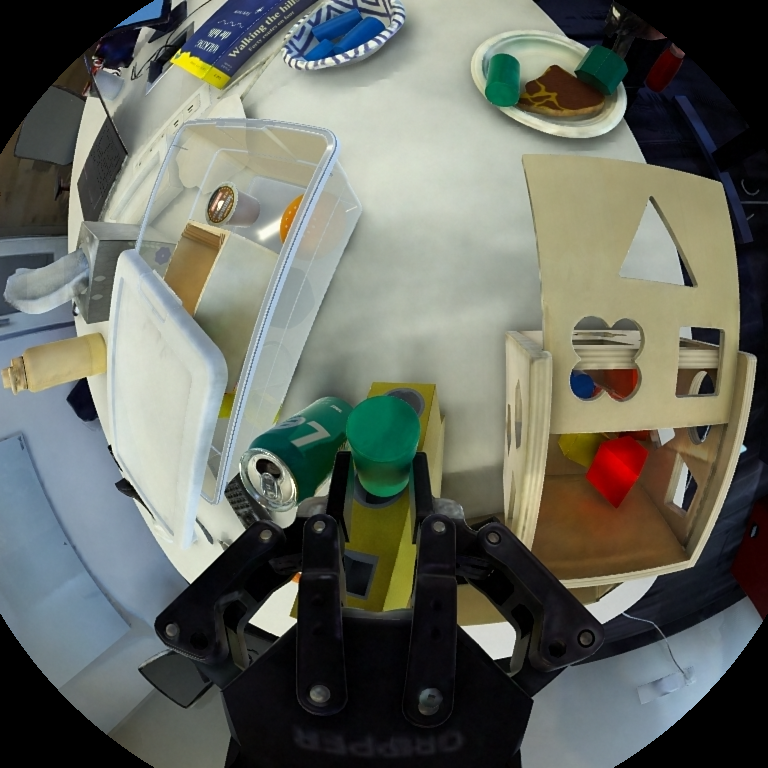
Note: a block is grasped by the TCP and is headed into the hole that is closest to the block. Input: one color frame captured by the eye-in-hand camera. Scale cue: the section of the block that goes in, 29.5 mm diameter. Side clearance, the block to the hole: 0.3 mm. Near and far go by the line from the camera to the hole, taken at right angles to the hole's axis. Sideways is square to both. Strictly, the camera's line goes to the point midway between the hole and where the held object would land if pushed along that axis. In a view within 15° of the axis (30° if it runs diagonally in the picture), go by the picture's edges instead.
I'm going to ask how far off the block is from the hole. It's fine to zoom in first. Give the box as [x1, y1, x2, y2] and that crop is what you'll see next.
[300, 360, 470, 530]
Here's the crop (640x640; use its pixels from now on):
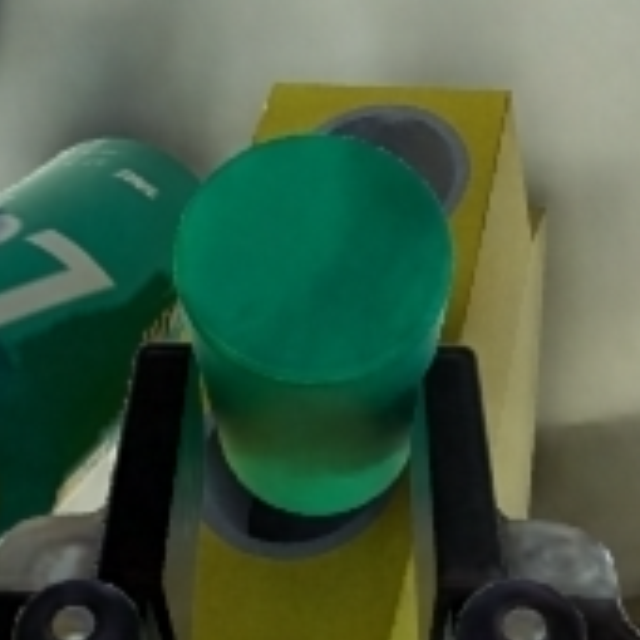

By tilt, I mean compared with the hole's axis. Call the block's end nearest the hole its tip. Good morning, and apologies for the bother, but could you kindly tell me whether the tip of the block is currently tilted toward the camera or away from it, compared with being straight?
Away

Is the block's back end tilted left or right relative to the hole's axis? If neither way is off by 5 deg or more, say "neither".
right

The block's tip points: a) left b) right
a

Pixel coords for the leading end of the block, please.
(317, 422)

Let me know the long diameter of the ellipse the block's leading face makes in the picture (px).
196 px

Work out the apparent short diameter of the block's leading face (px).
184 px

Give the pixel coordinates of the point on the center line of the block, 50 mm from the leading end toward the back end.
(311, 286)

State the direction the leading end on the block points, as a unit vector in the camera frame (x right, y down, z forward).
[0.01, 0.56, 0.83]

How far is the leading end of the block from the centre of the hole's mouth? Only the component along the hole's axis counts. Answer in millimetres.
10 mm

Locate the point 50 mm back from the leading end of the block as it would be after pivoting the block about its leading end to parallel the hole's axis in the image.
(223, 225)

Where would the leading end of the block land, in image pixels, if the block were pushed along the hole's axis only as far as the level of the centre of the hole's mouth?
(330, 449)
